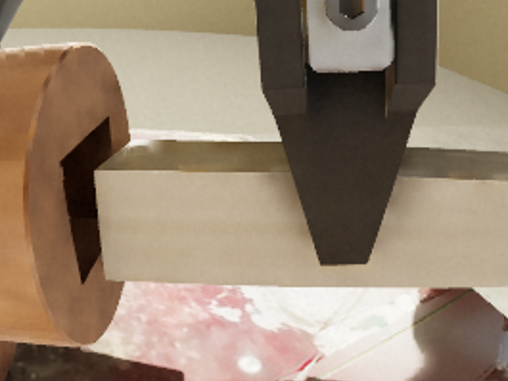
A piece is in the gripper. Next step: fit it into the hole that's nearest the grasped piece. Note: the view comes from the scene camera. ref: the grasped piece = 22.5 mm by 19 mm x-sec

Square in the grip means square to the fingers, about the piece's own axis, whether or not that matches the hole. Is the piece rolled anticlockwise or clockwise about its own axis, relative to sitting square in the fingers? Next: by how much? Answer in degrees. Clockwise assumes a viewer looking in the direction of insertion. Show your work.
Across its leading end, its midline runs from (115, 152) to (122, 253)
Square in the fingers, that would run from (112, 155) to (125, 249)
So it's rolled about 9° clockwise
Answer: clockwise, 9 deg
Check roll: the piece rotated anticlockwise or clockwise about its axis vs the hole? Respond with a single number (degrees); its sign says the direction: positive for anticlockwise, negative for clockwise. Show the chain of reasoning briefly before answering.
Across its leading end, its midline runs from (115, 152) to (122, 253)
Matched to the hole, that would run from (113, 154) to (124, 250)
So it's rolled about 6° clockwise
Answer: -6
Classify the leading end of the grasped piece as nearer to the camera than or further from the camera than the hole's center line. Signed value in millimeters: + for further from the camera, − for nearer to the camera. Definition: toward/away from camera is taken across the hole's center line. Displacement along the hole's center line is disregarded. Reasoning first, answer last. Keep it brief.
Leading end at (118, 204), hole at (94, 194)
Gap along the axis ≈ 6.4 mm
Pushed straight in, it lands at (85, 204)
Its miss has a component of 9.0 px nearer to the camera
Scale that way ≈ 1.82 px/mm
Offset = 9.0 / 1.82 = 4.9 mm
Answer: -4.9
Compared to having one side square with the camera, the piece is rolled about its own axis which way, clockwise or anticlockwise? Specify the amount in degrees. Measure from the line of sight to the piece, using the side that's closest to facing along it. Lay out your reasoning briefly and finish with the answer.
Across its leading end, its midline runs from (115, 152) to (122, 253)
Square to the camera, that would run from (120, 151) to (117, 257)
So it's rolled about 19° anticlockwise
Answer: anticlockwise, 19 deg
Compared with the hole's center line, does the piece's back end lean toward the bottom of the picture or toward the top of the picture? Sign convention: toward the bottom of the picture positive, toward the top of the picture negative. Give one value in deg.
1
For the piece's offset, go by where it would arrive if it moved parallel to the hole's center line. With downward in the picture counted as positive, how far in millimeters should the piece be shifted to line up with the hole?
-1.8 mm
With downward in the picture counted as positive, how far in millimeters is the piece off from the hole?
+1.8 mm
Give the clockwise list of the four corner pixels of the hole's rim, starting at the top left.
(59, 161), (108, 115), (120, 218), (82, 286)
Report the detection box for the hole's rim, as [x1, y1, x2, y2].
[59, 115, 120, 286]
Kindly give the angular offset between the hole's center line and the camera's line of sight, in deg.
70 deg
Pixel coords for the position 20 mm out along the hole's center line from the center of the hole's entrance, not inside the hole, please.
(197, 195)
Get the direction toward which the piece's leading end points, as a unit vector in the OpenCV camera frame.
[-1.00, -0.02, -0.03]
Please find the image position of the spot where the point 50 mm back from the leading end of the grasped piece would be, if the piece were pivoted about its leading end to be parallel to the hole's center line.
(399, 206)
